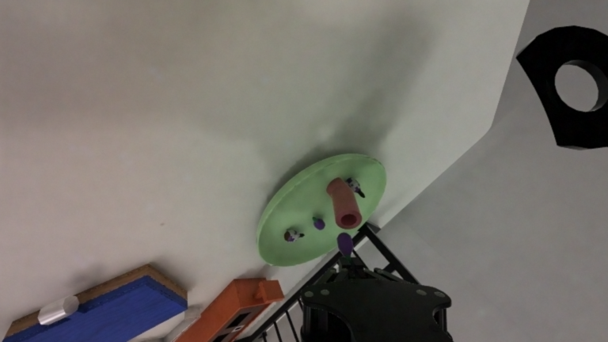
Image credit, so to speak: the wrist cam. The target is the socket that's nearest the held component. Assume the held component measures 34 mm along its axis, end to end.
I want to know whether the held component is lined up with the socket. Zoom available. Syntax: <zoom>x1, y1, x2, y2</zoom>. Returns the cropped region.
<zoom>300, 200, 400, 300</zoom>
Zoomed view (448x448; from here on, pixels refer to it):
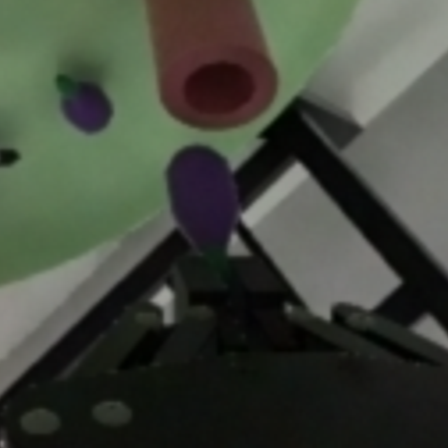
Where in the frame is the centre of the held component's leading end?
(194, 157)
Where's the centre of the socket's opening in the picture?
(218, 88)
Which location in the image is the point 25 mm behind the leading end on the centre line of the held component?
(215, 260)
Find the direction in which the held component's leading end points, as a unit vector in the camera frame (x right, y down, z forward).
[-0.01, -0.60, 0.80]
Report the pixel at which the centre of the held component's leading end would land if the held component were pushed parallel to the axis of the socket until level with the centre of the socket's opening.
(187, 121)
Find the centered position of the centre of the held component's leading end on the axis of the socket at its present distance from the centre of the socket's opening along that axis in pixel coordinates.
(227, 124)
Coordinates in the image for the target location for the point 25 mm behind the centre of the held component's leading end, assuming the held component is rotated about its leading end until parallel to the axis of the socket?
(213, 251)
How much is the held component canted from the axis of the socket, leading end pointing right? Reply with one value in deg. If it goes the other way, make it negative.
0
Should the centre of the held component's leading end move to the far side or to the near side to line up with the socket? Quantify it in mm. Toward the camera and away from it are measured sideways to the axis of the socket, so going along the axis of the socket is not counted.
near side, 9.0 mm
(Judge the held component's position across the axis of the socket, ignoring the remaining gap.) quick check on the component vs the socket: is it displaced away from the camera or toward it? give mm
away from the camera, 9.0 mm
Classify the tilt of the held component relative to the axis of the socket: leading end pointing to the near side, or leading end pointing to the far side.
near side
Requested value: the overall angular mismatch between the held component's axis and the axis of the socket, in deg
7°
